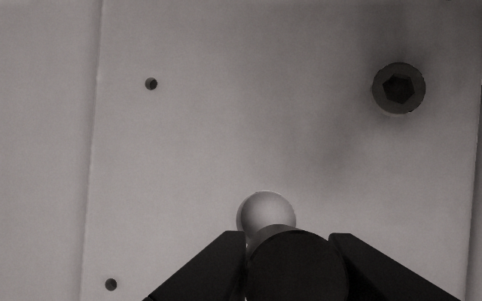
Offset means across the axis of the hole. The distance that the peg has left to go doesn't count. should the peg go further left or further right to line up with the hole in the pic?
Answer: further left
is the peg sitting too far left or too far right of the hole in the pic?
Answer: too far right
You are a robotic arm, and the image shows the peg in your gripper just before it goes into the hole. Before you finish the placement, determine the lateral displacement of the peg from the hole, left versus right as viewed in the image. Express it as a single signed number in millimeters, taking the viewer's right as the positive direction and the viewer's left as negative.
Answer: +6.2 mm
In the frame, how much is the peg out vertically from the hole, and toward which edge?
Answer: 5.8 mm, toward the bottom edge
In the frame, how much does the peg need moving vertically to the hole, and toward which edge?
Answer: 5.8 mm, toward the top edge
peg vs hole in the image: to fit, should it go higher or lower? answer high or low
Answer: high
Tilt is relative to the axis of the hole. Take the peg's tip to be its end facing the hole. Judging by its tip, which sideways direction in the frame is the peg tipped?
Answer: Left
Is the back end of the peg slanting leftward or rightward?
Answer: It slants rightward.
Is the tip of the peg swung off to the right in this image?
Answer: No.
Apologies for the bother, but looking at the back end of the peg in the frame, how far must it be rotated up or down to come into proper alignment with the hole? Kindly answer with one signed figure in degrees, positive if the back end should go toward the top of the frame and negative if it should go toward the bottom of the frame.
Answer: -6°
